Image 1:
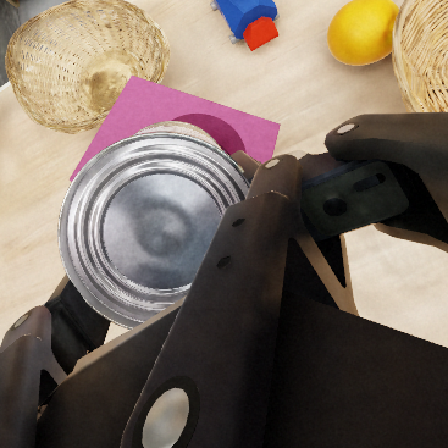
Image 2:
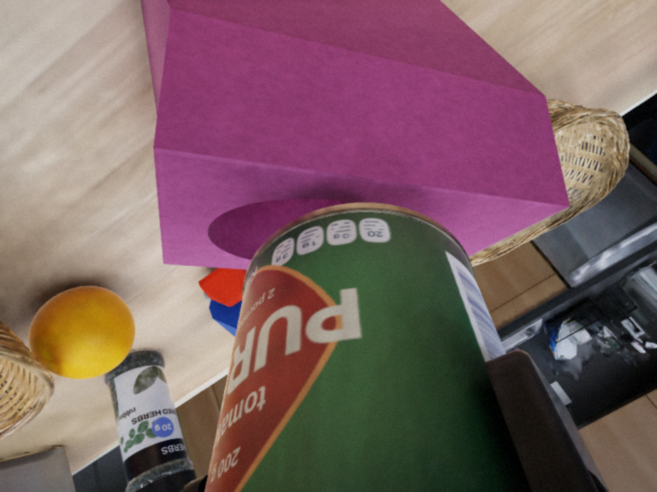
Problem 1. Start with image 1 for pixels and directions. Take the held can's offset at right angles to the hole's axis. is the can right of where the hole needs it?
no

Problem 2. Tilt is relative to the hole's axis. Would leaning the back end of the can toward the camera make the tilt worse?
Yes

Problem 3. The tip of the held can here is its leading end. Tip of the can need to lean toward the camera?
Yes

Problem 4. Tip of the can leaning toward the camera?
No

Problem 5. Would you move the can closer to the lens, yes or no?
No
